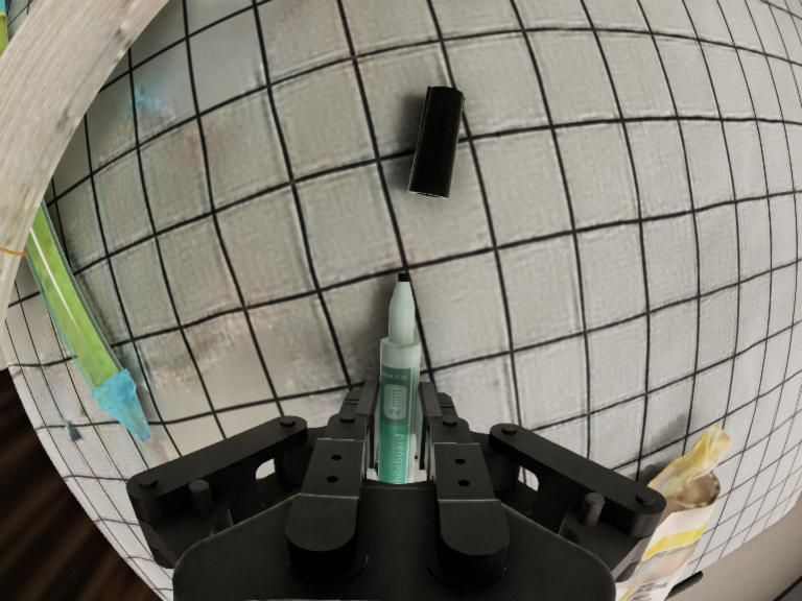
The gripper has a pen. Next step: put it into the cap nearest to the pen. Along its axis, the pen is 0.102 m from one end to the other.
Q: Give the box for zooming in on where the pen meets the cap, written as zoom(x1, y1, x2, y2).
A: zoom(300, 150, 530, 380)
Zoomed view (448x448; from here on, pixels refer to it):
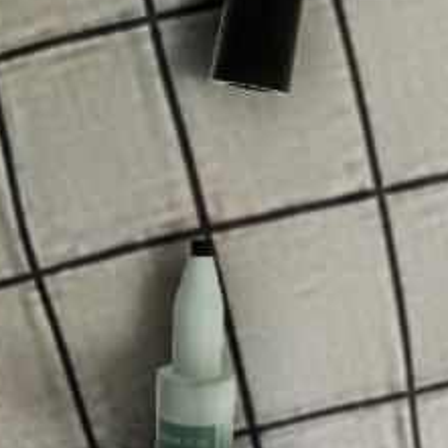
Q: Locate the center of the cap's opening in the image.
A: (249, 88)
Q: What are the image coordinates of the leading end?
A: (201, 239)
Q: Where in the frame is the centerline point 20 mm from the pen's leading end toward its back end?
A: (197, 338)
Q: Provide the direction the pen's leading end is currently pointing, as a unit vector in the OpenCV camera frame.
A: [0.04, -0.99, -0.16]
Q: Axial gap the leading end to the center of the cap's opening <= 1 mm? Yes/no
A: no
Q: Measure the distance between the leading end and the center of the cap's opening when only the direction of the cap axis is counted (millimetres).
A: 31.0 mm
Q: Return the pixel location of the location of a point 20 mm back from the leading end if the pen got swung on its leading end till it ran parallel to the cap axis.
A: (184, 335)
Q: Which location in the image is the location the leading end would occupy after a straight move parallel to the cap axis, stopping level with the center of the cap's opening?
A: (228, 84)
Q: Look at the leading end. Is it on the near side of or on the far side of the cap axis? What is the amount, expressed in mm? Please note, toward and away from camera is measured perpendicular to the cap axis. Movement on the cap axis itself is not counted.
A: Can't tell exactly from this view: probably between 5.0 mm to the near side and 20.0 mm to the far side. A closer look or another angle would help.
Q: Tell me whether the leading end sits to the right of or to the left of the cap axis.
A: left
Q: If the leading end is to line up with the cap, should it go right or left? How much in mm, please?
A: right, 4.1 mm
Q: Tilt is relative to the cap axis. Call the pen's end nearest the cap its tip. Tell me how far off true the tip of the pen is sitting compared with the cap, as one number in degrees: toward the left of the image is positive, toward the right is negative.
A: 8°
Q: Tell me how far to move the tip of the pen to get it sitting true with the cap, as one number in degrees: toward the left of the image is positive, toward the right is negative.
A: -8°
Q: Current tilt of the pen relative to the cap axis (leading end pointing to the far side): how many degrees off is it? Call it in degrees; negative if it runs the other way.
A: 4
